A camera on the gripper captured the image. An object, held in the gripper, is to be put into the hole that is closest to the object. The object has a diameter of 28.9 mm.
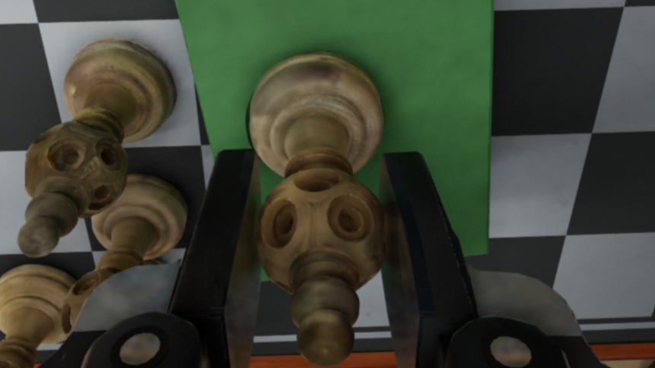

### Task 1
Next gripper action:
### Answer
Shift the object 3.8 mm away from the viewer. Then push it straight in.
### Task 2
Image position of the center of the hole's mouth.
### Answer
[315, 123]
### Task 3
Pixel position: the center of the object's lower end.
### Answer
[315, 108]
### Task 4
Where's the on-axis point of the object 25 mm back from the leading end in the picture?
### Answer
[319, 170]
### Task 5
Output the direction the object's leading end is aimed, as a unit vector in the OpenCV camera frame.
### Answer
[-0.01, -0.48, 0.88]
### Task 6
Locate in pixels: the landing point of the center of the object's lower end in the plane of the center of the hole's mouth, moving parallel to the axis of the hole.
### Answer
[315, 108]
